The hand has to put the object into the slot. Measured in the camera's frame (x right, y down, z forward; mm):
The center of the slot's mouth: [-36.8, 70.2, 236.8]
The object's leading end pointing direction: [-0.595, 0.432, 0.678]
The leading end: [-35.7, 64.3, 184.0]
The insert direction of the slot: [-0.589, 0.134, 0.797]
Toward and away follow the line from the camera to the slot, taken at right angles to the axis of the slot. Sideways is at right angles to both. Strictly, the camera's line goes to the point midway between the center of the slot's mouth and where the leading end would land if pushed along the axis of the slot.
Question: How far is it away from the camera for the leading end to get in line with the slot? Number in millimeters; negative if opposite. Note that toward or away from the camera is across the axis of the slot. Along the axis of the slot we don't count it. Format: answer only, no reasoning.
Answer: 28.1
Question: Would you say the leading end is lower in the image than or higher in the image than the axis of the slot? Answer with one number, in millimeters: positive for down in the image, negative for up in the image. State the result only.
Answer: 11.9
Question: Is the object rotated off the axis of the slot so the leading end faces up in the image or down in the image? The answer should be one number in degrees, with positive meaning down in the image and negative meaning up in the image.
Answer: 18
